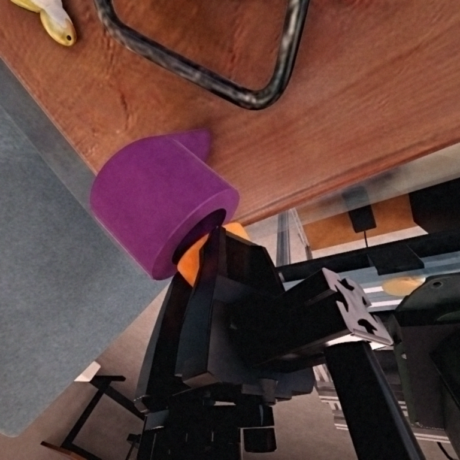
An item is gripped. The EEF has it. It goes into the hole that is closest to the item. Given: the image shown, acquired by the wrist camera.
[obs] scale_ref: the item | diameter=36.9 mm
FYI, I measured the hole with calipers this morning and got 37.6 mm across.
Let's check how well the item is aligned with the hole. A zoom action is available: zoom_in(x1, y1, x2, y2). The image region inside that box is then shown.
zoom_in(140, 180, 270, 310)
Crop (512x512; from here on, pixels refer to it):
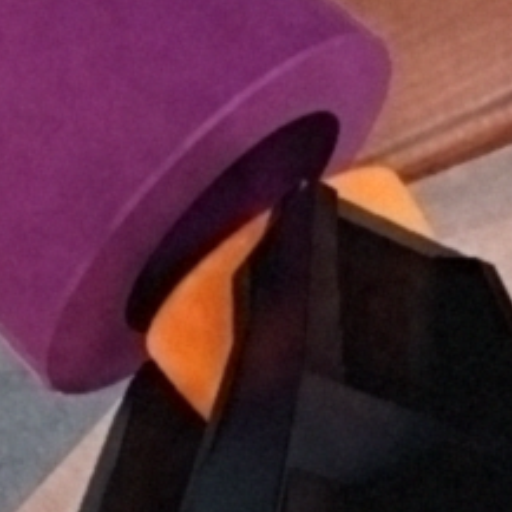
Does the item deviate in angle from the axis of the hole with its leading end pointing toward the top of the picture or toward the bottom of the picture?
Up
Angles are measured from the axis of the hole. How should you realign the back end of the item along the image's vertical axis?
Tilt it up
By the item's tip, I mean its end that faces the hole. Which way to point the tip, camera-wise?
Toward the camera.
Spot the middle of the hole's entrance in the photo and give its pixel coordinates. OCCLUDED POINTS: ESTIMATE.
(240, 224)
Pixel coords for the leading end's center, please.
(271, 255)
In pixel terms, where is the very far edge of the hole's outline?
(265, 247)
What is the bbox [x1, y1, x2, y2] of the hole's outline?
[125, 111, 339, 331]
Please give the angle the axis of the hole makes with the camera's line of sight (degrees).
74
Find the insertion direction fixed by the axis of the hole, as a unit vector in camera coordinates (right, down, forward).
[-0.73, -0.65, 0.20]
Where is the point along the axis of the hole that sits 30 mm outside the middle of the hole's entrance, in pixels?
(412, 385)
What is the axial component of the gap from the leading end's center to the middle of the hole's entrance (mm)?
6.5
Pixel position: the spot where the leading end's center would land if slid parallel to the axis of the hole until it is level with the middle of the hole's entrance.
(235, 221)
